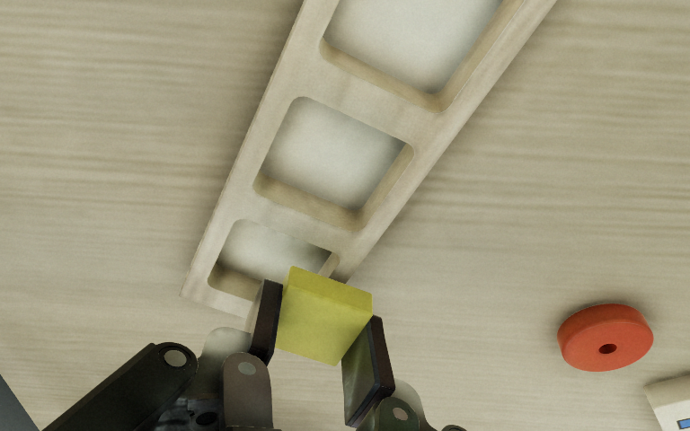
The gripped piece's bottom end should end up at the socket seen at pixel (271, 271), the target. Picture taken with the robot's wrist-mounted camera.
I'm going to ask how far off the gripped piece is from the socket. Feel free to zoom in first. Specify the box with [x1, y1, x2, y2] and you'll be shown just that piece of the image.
[110, 11, 530, 431]
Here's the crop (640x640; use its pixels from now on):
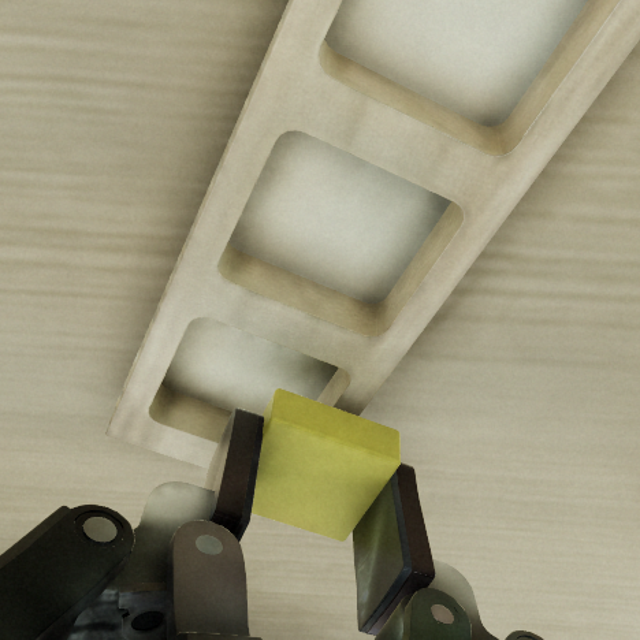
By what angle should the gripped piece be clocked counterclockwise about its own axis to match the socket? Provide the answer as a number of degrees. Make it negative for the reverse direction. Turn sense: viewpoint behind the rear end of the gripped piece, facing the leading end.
-2
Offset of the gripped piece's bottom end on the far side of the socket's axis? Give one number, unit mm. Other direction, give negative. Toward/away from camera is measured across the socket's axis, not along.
8
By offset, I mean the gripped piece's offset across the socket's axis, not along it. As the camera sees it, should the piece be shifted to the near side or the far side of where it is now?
the near side
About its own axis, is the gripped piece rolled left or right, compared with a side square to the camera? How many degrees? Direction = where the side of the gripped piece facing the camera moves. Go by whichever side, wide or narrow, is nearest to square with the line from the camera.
right, 18°
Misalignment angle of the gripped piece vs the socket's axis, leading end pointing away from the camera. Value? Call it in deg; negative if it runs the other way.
4
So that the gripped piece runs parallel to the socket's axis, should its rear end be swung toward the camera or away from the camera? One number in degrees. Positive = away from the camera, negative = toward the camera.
4
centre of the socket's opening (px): [246, 397]
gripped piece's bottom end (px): [314, 451]
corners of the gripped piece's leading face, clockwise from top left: [277, 384], [401, 429], [346, 509], [231, 471]
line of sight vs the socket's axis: 47°
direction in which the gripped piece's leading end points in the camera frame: [0.03, -0.58, 0.81]
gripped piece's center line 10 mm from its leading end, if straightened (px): [310, 484]
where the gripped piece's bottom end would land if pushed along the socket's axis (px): [316, 427]
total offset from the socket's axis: 19 mm
